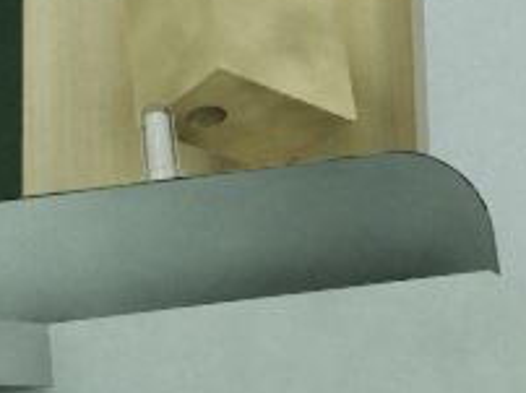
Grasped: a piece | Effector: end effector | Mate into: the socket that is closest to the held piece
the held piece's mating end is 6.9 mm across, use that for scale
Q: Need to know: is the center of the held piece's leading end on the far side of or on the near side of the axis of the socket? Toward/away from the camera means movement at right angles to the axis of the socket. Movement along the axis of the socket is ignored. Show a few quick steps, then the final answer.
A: Leading end at (155, 109), socket at (206, 116)
Gap along the axis ≈ 0.3 mm
Pushed straight in, it lands at (155, 108)
Its miss has a component of 13.7 px to the near side
Scale that way ≈ 2.63 px/mm
Offset = 13.7 / 2.63 = 5.2 mm
Final answer: near side

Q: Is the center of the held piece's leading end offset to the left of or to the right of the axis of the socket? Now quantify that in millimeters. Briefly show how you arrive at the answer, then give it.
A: Leading end at (155, 109), socket at (206, 116)
Gap along the axis ≈ 0.3 mm
Pushed straight in, it lands at (155, 108)
Its miss has a component of 49.9 px left
Scale that way ≈ 4.99 px/mm
Offset = 49.9 / 4.99 = 10.0 mm
Final answer: left, 10.0 mm
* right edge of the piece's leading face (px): (172, 108)
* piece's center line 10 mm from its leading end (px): (159, 152)
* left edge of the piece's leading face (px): (138, 111)
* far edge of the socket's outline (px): (207, 127)
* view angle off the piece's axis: 54°
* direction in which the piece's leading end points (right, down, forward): [-0.11, -0.90, 0.41]
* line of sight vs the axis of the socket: 59°
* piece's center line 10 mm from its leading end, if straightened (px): (159, 154)
